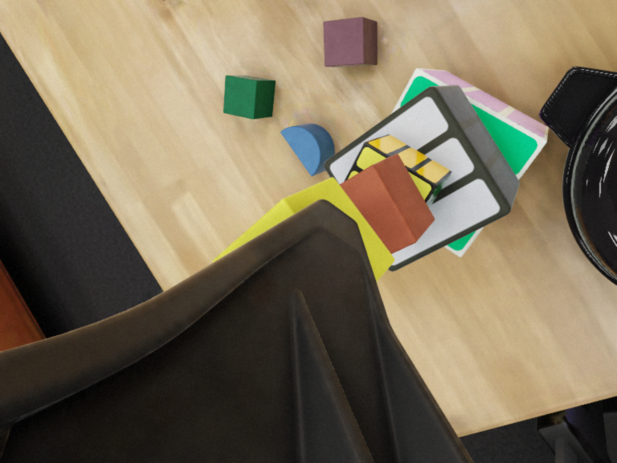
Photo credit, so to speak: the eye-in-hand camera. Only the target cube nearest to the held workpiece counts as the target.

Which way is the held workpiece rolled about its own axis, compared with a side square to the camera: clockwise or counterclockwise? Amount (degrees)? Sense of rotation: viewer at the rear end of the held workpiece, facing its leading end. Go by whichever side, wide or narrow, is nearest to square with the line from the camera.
0°
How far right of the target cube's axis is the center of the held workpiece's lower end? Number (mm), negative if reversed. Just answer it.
0
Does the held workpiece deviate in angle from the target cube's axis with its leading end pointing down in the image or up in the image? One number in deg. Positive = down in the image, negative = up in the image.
0
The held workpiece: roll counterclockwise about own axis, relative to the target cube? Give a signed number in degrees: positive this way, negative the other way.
8
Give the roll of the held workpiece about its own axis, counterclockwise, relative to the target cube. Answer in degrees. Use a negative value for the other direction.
8
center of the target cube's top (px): (358, 222)
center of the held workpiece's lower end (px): (328, 244)
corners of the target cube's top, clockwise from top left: (305, 204), (372, 163), (417, 242), (346, 276)
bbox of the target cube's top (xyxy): [305, 163, 417, 276]
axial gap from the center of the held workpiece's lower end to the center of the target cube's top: 22 mm
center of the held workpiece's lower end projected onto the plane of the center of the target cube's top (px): (359, 222)
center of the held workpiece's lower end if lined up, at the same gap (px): (328, 245)
